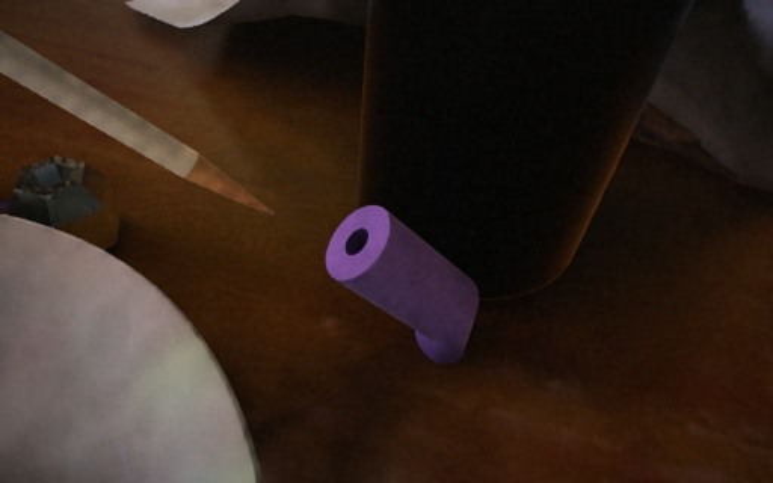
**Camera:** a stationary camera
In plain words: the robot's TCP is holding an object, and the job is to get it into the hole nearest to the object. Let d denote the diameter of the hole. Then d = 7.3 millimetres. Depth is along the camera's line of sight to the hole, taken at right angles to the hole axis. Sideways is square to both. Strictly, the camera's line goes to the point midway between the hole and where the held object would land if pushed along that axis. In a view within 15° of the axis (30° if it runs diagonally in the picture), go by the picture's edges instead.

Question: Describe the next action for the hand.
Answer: Swing the object's tail end 3° toward the top of the picture and 3° to the near side, pivoting on its leading end. Shift the object 5.8 mm toward the top of the picture and 3.6 mm to the near side. Then push it straight in.
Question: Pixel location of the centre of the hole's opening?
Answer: (356, 241)
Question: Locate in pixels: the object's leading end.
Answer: (274, 215)
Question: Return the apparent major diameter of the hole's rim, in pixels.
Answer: 30
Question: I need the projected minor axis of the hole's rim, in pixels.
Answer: 18
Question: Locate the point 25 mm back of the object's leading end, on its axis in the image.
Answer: (170, 153)
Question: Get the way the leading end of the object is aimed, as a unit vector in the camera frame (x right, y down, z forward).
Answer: [0.68, 0.45, 0.58]
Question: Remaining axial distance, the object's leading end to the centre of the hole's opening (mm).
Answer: 19.6 mm
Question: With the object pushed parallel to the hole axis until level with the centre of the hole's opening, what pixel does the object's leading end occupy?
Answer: (335, 256)
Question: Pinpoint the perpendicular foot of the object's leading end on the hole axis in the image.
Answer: (296, 198)
